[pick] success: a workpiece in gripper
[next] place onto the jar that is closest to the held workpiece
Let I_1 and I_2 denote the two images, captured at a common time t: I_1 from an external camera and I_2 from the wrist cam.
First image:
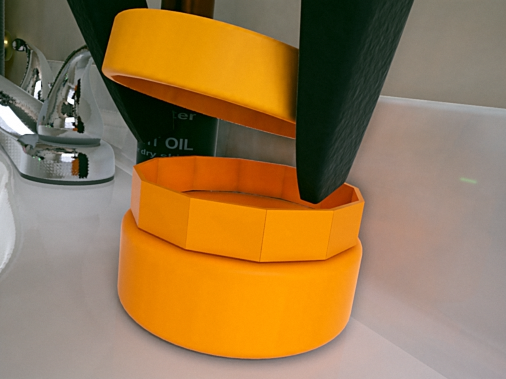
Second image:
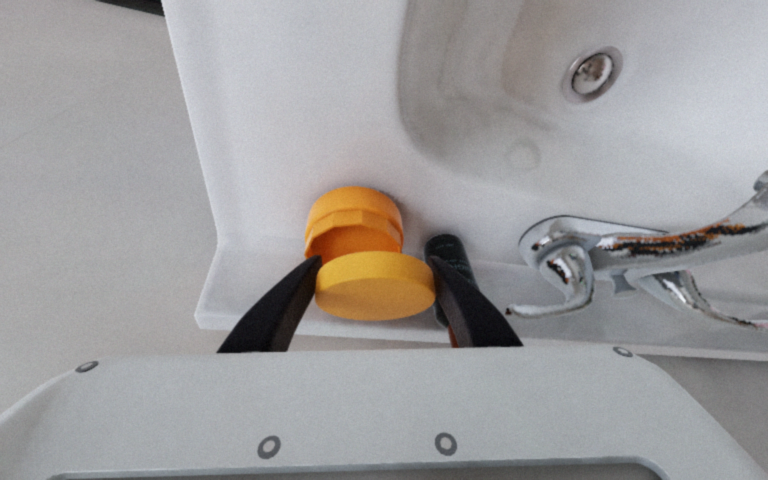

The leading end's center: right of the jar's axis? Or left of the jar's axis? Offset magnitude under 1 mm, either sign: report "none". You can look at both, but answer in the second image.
Right
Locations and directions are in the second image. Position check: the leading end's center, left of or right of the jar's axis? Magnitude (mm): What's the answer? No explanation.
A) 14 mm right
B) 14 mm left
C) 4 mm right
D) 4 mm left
A
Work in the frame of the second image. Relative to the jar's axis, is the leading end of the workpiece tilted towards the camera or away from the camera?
Towards
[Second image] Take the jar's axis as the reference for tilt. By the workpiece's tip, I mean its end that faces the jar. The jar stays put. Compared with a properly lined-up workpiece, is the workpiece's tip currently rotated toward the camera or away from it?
The tip is rotated 12° toward the camera.
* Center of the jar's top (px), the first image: [250, 177]
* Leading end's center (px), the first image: [224, 112]
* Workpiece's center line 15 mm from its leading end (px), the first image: [238, 64]
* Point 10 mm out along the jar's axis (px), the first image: [254, 143]
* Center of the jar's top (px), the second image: [354, 259]
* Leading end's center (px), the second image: [375, 279]
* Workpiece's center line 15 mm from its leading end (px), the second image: [375, 301]
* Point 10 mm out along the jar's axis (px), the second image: [354, 270]
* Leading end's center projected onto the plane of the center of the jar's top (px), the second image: [374, 258]
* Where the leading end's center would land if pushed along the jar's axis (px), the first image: [218, 167]
